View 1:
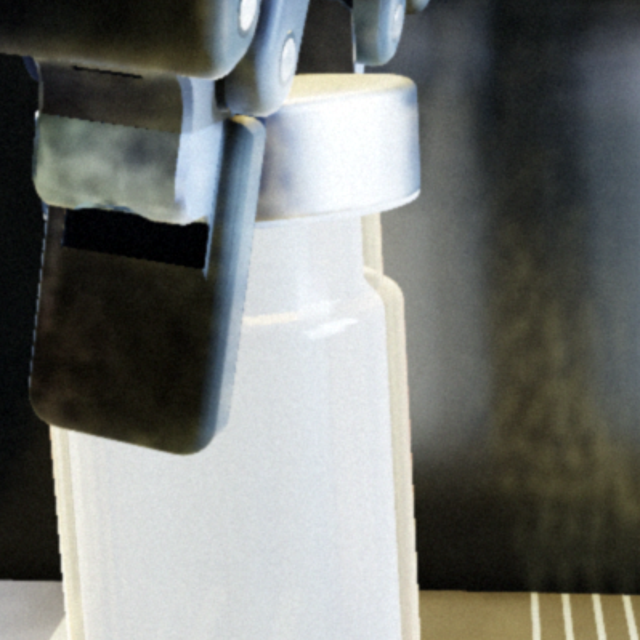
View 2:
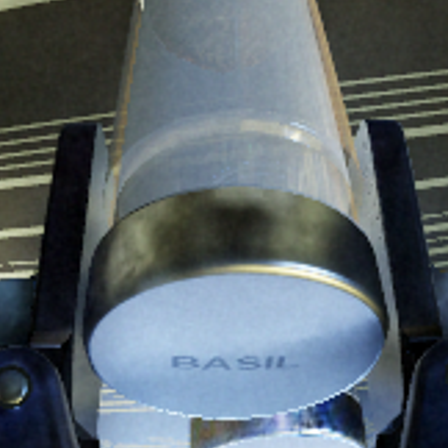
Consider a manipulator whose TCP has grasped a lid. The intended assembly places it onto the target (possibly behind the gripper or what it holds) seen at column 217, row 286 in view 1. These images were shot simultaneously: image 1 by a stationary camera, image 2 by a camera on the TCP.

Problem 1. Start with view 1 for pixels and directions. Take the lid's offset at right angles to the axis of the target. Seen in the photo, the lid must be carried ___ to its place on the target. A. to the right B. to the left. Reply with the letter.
B
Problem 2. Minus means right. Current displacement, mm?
-1.9 mm
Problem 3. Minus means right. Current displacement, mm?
-1.9 mm
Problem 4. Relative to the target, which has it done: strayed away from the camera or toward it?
toward
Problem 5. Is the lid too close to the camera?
Yes.
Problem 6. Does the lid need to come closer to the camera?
No.
